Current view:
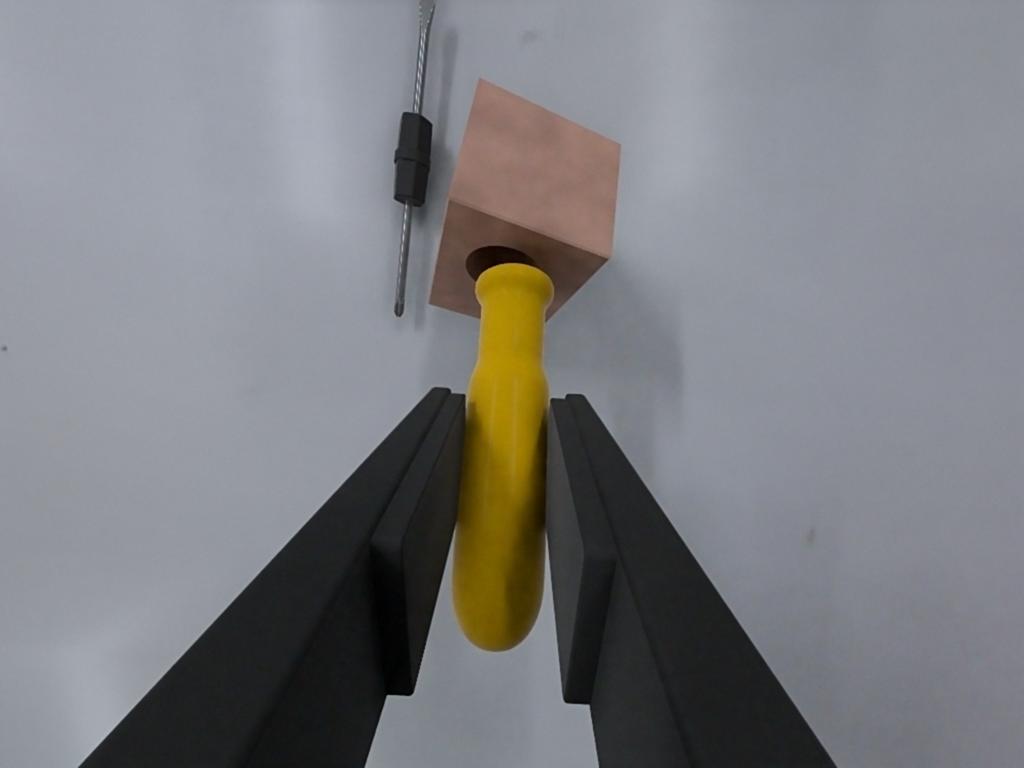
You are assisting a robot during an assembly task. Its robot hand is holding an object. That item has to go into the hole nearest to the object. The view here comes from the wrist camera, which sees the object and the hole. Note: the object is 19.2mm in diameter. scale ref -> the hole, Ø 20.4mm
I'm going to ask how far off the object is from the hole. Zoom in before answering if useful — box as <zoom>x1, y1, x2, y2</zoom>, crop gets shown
<zoom>280, 130, 710, 560</zoom>
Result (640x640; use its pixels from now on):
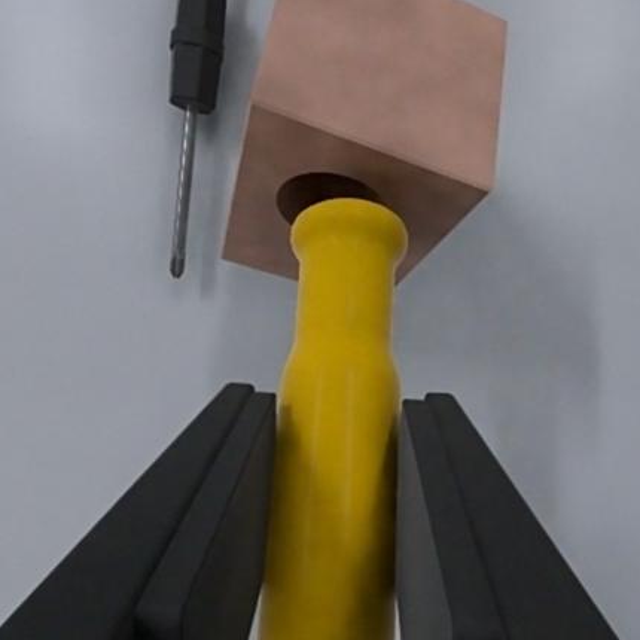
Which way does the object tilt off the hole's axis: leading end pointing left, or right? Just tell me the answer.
Left
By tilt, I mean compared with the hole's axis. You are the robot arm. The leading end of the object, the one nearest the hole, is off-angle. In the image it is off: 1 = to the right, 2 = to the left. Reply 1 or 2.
2
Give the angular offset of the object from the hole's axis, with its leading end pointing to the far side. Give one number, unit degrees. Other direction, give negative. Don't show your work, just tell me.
1
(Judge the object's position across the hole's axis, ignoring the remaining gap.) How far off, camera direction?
4.6 mm too close to the camera.
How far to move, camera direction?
4.6 mm away from the camera.
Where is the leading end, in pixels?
(349, 230)
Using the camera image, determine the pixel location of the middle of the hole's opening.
(332, 211)
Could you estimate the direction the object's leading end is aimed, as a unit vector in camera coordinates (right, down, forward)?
[0.05, -0.95, 0.30]
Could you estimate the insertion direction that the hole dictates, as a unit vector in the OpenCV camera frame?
[0.15, -0.94, 0.29]
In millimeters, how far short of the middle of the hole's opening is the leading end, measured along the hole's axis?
6.1 mm
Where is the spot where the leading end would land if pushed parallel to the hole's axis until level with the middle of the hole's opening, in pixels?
(355, 199)
